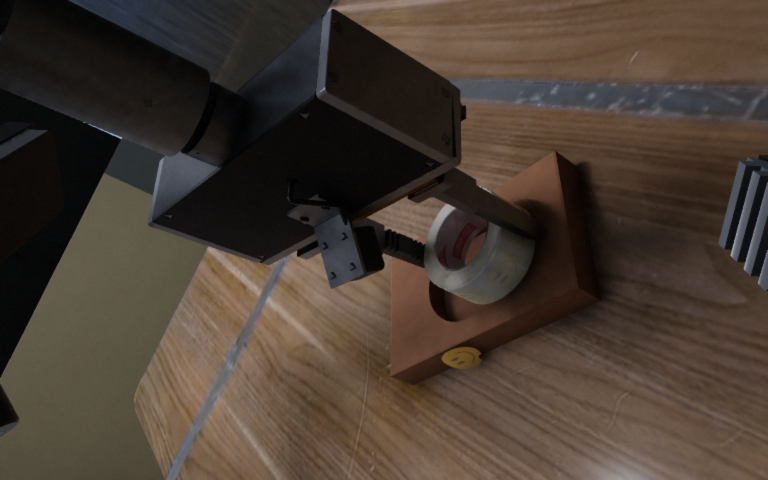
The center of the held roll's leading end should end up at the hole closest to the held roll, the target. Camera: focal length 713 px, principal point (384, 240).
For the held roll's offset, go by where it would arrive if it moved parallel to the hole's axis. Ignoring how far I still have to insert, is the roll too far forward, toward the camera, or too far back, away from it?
It's too far forward.
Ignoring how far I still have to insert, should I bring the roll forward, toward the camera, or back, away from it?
I should bring it back.
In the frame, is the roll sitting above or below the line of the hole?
Above
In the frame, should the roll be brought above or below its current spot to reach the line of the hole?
Below
